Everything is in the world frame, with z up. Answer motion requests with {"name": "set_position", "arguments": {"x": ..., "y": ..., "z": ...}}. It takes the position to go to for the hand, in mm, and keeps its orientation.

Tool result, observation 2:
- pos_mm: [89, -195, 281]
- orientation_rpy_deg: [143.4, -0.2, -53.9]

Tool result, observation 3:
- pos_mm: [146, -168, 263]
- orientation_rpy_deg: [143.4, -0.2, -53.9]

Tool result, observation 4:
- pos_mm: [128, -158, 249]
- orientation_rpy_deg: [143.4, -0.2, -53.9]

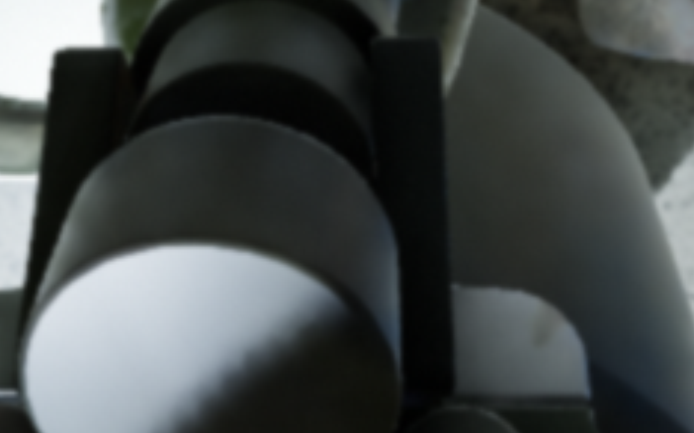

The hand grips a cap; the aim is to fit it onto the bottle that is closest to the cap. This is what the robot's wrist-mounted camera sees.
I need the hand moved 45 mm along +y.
{"name": "set_position", "arguments": {"x": 128, "y": -113, "z": 249}}

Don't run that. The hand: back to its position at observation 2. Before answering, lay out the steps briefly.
Now at [128, -158, 249]
Move by [-39, -37, 32]
x: 128 - 39 = 89
y: -158 - 37 = -195
z: 249 + 32 = 281
Answer: {"name": "set_position", "arguments": {"x": 89, "y": -195, "z": 281}}
